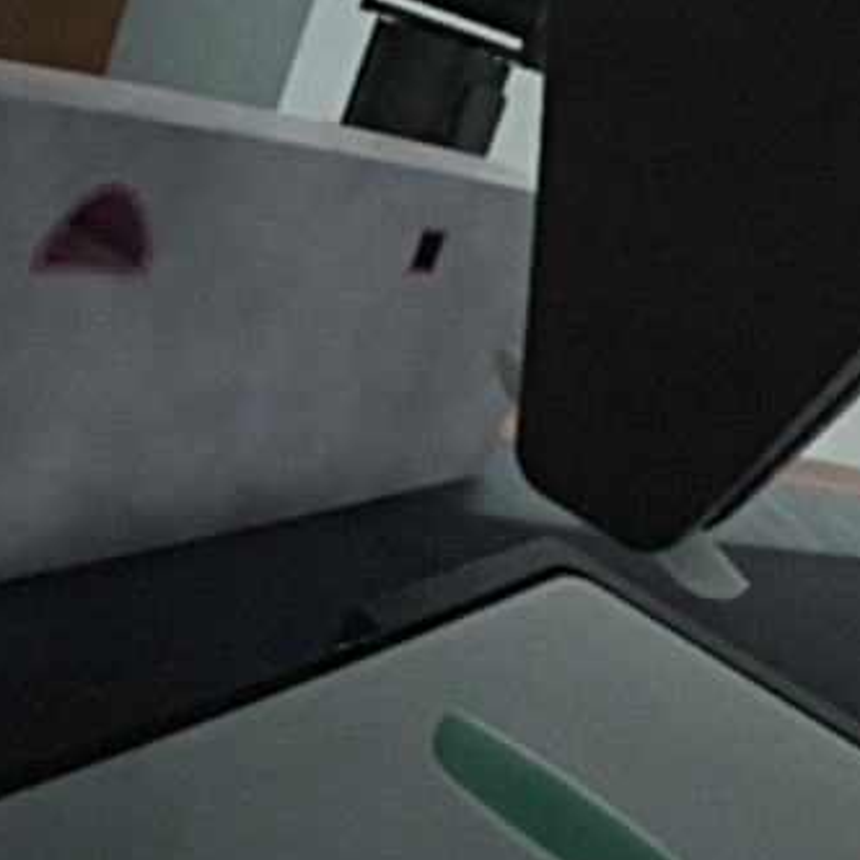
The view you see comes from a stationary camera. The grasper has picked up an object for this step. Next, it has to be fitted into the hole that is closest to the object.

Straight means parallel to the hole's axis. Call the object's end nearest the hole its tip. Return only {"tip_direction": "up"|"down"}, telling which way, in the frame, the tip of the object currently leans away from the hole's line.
{"tip_direction": "up"}

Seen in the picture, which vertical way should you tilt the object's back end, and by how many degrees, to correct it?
Up, 15°

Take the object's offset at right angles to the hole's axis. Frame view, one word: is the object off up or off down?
up

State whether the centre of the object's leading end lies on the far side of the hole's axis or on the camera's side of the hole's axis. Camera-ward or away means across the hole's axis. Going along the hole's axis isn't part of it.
Far side

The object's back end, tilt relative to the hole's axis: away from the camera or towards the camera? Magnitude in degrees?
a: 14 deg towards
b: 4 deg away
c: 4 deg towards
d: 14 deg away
b

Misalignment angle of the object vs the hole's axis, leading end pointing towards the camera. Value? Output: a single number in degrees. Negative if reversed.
4

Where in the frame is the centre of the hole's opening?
[104, 228]

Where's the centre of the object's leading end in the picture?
[499, 351]

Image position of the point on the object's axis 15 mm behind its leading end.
[661, 512]

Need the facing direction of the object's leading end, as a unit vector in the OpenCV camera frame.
[-0.60, -0.67, 0.45]

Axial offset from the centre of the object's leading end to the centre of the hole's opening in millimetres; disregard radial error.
33.1 mm
